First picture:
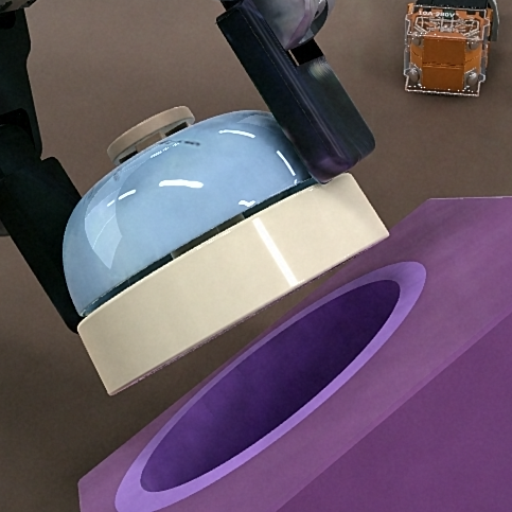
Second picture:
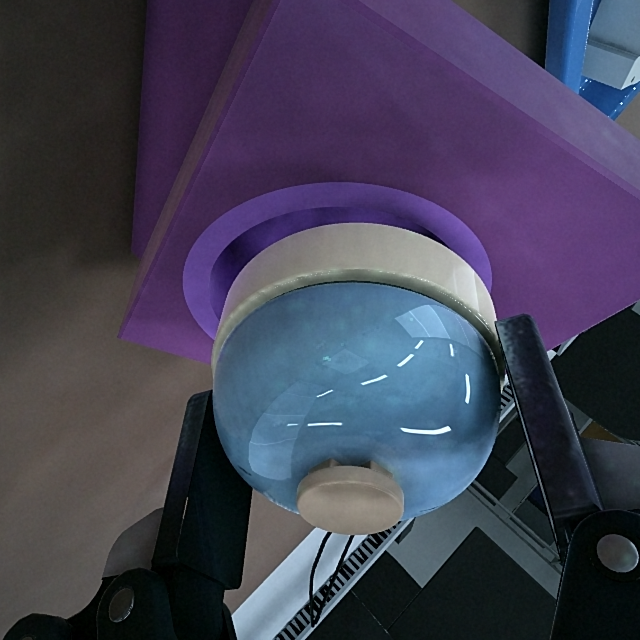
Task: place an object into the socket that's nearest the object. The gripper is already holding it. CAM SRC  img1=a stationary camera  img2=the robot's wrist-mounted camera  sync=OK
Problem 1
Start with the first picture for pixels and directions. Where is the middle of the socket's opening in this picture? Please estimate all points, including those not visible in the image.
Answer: (269, 380)
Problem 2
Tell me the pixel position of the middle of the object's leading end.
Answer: (252, 315)
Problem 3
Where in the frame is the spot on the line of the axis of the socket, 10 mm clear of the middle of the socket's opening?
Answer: (241, 343)
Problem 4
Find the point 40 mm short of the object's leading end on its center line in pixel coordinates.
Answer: (159, 150)
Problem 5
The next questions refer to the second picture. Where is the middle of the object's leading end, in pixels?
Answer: (356, 339)
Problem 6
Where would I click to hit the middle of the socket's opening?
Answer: (335, 303)
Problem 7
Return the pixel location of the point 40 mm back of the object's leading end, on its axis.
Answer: (350, 485)
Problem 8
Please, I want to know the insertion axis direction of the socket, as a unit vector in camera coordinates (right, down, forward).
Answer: [0.01, -0.81, 0.59]
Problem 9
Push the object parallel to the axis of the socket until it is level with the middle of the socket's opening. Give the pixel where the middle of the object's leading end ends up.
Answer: (354, 296)
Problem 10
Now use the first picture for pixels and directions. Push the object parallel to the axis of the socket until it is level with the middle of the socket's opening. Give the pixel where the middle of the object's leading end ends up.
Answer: (291, 365)
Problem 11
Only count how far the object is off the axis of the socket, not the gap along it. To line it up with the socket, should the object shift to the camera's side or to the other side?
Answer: the other side
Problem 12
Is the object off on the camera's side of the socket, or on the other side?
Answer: the camera's side
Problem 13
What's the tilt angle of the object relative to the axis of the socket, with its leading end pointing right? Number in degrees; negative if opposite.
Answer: -8
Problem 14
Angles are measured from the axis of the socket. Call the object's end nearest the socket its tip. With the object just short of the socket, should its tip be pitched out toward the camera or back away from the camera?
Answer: Back away from the camera
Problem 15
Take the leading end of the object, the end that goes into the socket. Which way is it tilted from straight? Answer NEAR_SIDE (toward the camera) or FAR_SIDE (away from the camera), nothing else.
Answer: NEAR_SIDE
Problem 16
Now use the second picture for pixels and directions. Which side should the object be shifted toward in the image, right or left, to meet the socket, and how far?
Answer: Left, 5.1 mm
